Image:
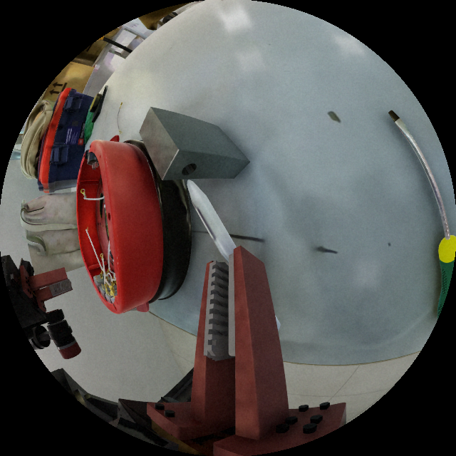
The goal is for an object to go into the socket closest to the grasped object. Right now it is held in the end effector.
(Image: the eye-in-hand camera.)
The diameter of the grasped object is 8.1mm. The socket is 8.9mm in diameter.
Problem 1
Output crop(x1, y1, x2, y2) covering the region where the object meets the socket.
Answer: crop(150, 150, 250, 250)
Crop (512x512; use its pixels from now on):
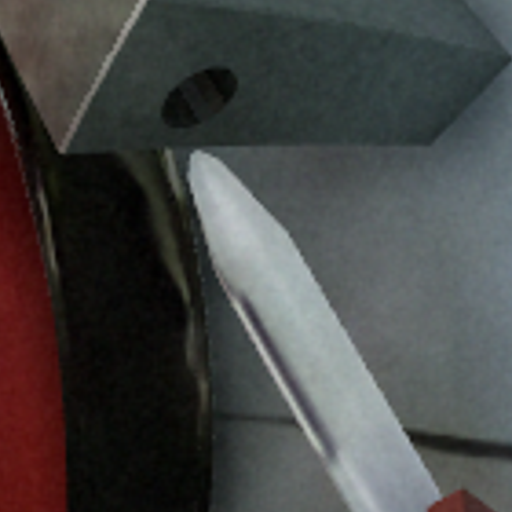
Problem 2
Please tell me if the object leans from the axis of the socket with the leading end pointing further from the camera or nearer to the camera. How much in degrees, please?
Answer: Nearer, 2°
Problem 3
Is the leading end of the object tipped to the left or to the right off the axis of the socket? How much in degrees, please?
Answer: Right, 2°
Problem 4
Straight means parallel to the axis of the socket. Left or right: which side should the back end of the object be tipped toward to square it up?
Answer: Right
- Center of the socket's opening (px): [199, 98]
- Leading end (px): [194, 152]
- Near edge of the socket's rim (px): [187, 77]
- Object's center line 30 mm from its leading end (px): [334, 399]
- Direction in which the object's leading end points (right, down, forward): [-0.51, -0.86, 0.11]
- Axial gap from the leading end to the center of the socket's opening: 4 mm
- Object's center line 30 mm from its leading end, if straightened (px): [344, 391]
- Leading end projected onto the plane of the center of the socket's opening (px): [177, 125]
